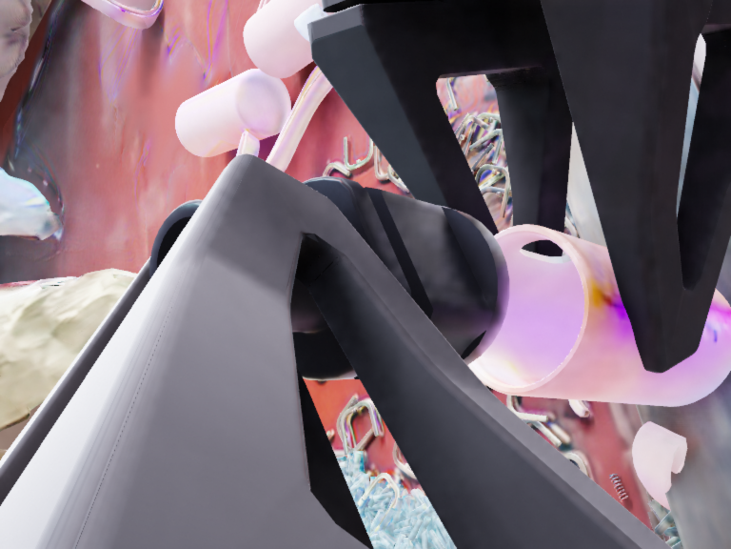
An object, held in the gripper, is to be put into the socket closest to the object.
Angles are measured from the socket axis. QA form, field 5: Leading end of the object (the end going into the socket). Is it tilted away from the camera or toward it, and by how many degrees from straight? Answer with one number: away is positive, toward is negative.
13°

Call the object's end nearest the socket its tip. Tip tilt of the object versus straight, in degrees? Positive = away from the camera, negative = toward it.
+13°
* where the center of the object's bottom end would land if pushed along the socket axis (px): (508, 304)
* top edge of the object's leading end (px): (451, 209)
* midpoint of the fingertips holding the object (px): (242, 225)

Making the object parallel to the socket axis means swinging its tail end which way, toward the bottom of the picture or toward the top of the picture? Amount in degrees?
3° up

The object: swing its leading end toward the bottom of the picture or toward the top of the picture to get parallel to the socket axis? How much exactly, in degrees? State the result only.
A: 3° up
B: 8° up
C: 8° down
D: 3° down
D
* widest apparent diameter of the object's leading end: 164 px
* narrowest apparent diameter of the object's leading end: 140 px
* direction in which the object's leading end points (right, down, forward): [0.60, 0.07, 0.79]
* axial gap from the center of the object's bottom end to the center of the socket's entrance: 0.0191 m
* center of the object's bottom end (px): (437, 290)
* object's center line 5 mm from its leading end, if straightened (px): (416, 286)

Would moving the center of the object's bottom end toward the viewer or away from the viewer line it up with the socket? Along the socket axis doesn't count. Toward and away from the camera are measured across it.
toward
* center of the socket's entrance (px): (515, 308)
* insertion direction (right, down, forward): [0.75, 0.15, 0.64]
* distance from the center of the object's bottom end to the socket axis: 0.0016 m
